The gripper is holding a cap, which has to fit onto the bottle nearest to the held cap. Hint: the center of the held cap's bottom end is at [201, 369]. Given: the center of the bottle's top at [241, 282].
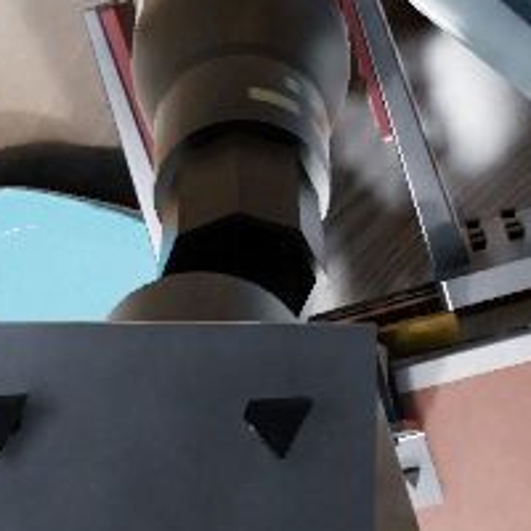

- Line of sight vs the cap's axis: 33 deg
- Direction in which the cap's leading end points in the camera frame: [0.05, -0.50, 0.87]
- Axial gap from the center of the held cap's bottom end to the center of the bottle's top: 18 mm
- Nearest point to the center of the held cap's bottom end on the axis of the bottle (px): [242, 359]
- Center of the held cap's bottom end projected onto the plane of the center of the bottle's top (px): [203, 292]
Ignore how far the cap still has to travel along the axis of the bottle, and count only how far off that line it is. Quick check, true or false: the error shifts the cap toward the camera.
False
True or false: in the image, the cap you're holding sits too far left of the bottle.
True
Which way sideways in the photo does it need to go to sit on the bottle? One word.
right
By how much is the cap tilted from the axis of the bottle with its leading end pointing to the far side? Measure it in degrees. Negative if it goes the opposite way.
8
